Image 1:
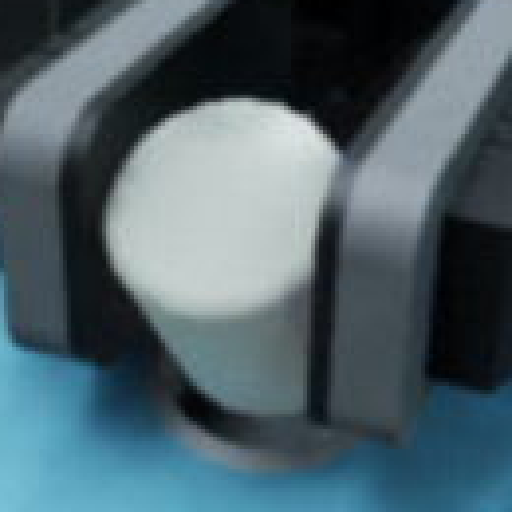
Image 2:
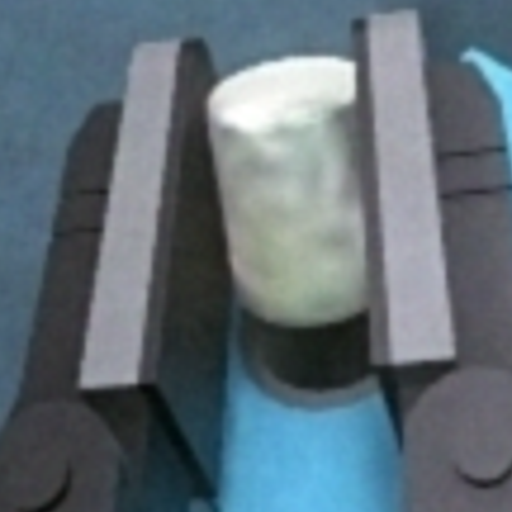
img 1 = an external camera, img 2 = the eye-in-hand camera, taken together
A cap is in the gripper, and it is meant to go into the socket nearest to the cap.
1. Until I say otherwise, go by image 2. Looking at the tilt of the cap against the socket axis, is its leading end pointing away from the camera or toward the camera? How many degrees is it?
toward, 16°
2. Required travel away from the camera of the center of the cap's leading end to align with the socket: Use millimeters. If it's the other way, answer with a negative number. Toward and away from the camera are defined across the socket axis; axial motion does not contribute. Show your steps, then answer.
Image 2: leading end at (319, 282), socket at (336, 313)
Image 1: leading end at (277, 318), socket at (269, 358)
Let g be the gap along the axis, d the offset away from image 2's camera, and s the offset to the right in image 2
s ≈ -0.4 mm
In image 2 it looks 3.3 mm out along the axis: 0.69 g + 0.72 d = 3.3
In image 1 it looks 3.3 mm out along the axis: 0.6 g - 0.8 d - 0.06 s = 3.3
Solving: g = 5.1 mm, d = -0.3 mm
Answer: 0.3
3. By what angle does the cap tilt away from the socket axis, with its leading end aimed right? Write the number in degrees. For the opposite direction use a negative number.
-14
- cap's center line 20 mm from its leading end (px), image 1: (228, 209)
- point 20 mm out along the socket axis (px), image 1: (286, 198)
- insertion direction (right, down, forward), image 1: [-0.15, 0.75, 0.65]
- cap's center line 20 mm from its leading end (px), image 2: (288, 99)
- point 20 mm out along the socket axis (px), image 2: (275, 174)
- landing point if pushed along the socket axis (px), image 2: (334, 316)
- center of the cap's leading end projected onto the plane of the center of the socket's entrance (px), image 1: (273, 355)
